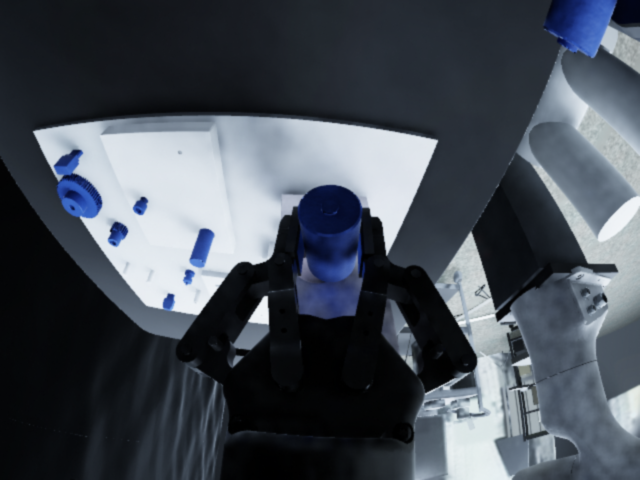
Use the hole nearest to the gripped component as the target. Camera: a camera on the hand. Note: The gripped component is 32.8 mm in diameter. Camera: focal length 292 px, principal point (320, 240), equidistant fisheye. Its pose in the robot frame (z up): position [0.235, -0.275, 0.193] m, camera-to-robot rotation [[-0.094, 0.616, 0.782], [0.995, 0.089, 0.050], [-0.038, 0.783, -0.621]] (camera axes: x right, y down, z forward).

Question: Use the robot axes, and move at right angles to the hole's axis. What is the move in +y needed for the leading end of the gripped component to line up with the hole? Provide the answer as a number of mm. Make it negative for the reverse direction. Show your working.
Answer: Move right ≈ -10.1 mm, along [0.00, 0.99, 0.12]
Move away from the camera ≈ -0.3 mm, along [0.00, 0.12, -0.99]
y: -10.1 × 0.99 + -0.3 × 0.12 = -10.0 mm
Final answer: -10.0
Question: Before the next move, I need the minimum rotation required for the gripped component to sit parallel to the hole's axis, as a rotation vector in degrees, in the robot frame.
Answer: [0, -9, -8]
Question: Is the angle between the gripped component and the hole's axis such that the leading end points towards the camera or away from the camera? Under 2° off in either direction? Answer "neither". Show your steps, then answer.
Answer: Leading end at (331, 260)
50 mm back along its center line: (330, 219)
If it were straight, that would be at (342, 209)
The difference has a component of 11.0 px towards the camera
At about 1.33 px/mm, that's 11.0 / 1.33 = 8.3 mm
Its tail end leans asin(8.3 / 50) = 10° that way, so its leading end points away from the camera
Final answer: Away
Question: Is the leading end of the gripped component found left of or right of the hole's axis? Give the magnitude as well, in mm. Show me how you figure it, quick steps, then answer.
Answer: Leading end at (331, 260), hole at (316, 262)
Gap along the axis ≈ 5.5 mm
Pushed straight in, it lands at (330, 264)
Its miss has a component of 14.6 px right
Scale that way ≈ 1.44 px/mm
Offset = 14.6 / 1.44 = 10.1 mm
Final answer: 10.1 mm right
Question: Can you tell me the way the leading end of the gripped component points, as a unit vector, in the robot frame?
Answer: [0.98, 0.13, -0.15]
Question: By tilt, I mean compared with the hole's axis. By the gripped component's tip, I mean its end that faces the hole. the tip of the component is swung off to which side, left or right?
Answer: right
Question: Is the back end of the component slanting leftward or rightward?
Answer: It slants leftward.
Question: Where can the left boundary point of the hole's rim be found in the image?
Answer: (292, 257)
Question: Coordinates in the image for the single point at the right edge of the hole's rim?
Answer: (339, 266)
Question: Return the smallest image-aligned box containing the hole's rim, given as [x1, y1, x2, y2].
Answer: [291, 243, 339, 283]
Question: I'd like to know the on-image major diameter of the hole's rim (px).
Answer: 48
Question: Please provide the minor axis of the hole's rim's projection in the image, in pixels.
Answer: 40
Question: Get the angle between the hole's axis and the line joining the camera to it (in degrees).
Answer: 34
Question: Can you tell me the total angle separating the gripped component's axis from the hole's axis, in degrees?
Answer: 12
